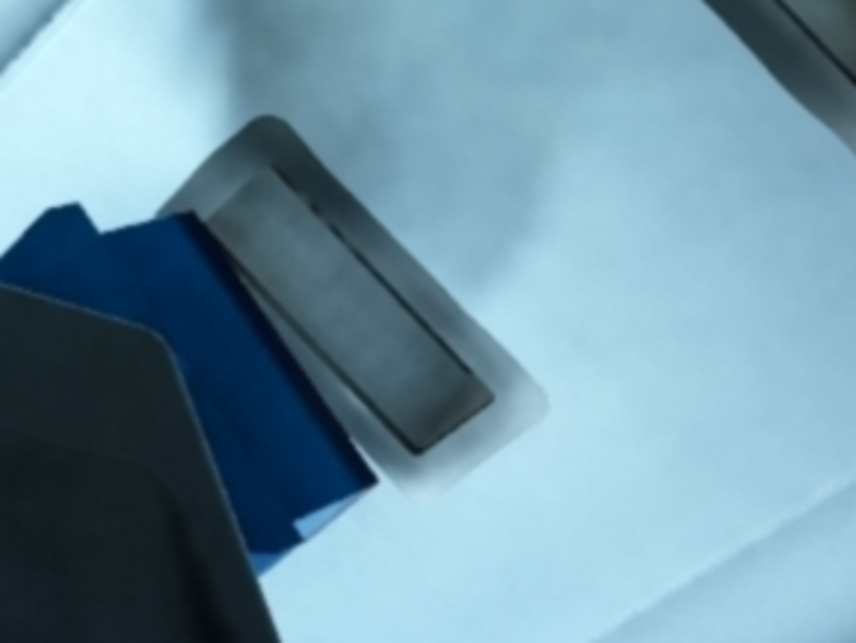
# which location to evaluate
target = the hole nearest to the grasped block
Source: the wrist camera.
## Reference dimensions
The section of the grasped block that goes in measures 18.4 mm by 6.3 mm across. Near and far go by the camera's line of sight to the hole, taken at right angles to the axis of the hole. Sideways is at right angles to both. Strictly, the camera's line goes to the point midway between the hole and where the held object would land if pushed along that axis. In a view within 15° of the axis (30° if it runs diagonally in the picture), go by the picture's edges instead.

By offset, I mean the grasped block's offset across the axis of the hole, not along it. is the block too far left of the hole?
yes

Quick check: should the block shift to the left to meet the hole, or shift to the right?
It should shift to the right.

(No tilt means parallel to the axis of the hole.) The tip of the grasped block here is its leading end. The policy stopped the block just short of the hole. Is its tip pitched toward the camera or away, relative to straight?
Its tip is pitched away from the camera.

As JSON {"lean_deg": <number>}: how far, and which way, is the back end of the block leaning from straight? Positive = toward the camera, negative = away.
{"lean_deg": 2.9}

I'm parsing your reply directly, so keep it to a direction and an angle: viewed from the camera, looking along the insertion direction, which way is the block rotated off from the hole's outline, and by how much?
counterclockwise 2.6°

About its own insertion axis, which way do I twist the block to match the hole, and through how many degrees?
Clockwise, through 2.6 degrees.

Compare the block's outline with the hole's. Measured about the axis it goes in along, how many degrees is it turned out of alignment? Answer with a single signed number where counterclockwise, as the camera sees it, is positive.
+2.6 degrees

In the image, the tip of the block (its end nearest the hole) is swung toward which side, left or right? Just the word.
right
